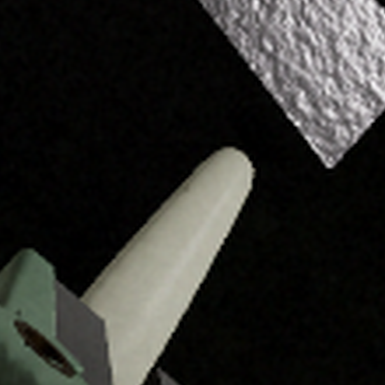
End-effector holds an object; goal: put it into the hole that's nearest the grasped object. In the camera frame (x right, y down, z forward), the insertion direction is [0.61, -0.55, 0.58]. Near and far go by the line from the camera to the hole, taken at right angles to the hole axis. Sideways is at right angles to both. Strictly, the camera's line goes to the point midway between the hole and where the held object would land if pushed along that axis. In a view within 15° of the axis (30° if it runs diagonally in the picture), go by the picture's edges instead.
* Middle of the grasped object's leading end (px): (242, 155)
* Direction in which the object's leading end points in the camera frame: [0.48, -0.54, 0.69]
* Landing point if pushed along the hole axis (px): (275, 120)
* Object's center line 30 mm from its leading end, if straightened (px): (115, 288)
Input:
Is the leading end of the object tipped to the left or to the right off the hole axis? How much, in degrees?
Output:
Left, 6°
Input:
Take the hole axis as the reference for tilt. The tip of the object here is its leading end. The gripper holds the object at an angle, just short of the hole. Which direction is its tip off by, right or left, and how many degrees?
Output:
Left, 6 degrees
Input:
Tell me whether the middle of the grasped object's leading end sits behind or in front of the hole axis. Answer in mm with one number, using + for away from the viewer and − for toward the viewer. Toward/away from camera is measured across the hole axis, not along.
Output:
-5.6
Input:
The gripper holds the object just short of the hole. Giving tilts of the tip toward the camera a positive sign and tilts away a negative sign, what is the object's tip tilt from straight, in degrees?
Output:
-8°
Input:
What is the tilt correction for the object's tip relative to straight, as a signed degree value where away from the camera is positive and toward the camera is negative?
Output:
-8°
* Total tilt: 10°
